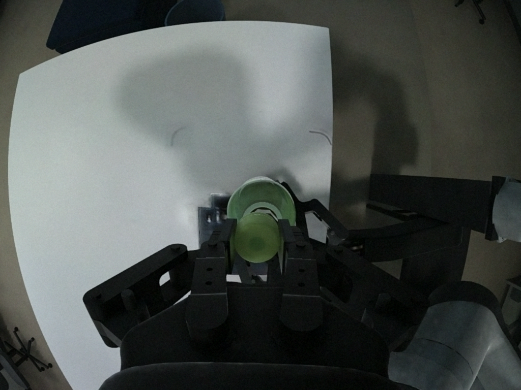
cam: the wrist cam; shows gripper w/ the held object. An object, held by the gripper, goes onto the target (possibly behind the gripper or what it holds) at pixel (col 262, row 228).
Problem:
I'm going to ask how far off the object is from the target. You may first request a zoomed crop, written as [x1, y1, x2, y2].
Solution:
[220, 180, 320, 280]
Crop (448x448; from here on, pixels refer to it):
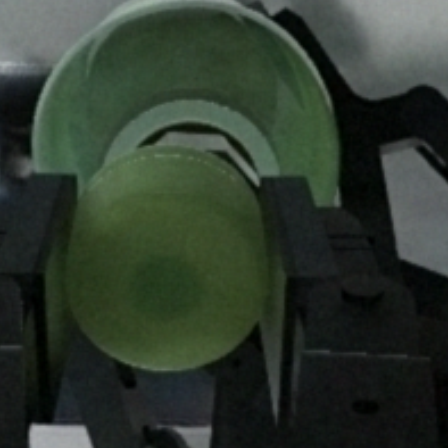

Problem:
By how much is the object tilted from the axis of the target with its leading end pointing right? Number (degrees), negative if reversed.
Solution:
1

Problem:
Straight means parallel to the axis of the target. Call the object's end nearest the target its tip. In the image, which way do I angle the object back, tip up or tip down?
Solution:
Tip down

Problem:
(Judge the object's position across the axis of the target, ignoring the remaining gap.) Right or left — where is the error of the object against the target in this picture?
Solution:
Left

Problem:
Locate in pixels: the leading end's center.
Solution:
[168, 232]

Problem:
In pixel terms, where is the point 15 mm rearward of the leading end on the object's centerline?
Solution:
[166, 278]

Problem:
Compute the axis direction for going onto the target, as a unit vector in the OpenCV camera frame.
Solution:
[-0.02, -0.10, 0.99]

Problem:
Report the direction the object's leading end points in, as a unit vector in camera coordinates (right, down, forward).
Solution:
[0.00, -0.28, 0.96]

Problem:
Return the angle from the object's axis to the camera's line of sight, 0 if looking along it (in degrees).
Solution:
25°

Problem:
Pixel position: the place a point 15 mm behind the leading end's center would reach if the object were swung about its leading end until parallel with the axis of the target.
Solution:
[168, 260]

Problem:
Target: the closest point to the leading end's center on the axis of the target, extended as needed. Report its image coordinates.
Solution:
[194, 231]

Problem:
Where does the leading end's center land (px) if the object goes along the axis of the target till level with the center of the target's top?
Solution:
[167, 218]
